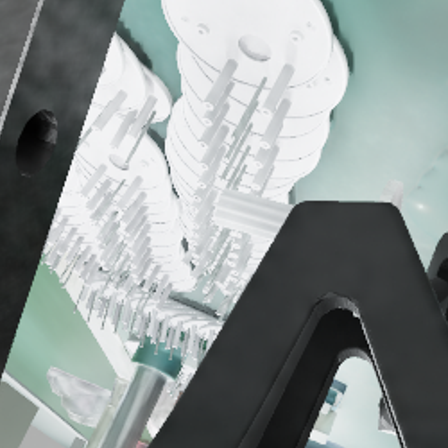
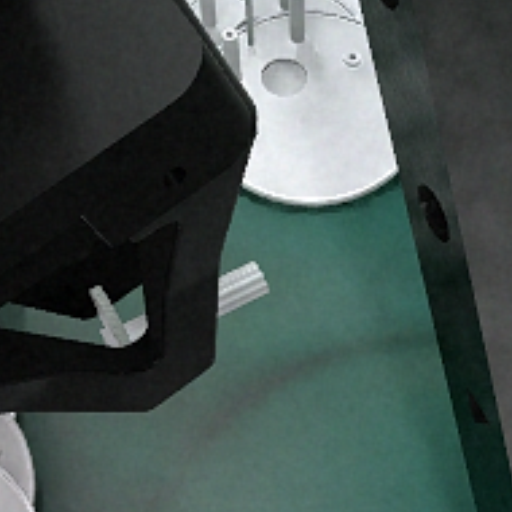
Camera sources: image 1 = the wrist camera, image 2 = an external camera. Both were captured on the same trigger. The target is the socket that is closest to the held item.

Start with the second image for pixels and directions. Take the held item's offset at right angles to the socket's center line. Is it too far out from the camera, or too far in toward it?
Too far out from the camera, 2.6 mm.

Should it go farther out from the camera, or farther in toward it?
Farther in toward the camera, 2.6 mm.
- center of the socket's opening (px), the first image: [37, 143]
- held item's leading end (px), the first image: [222, 206]
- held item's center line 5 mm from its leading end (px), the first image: [252, 214]
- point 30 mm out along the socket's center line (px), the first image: [204, 200]
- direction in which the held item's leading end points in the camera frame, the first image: [-0.94, -0.24, 0.25]
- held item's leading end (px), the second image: [260, 276]
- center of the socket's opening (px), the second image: [433, 213]
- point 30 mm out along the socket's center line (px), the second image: [278, 280]
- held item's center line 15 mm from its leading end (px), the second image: [179, 316]
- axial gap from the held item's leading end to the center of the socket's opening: 31.9 mm
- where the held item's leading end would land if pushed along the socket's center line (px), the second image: [425, 205]
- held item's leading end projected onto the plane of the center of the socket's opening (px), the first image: [47, 146]
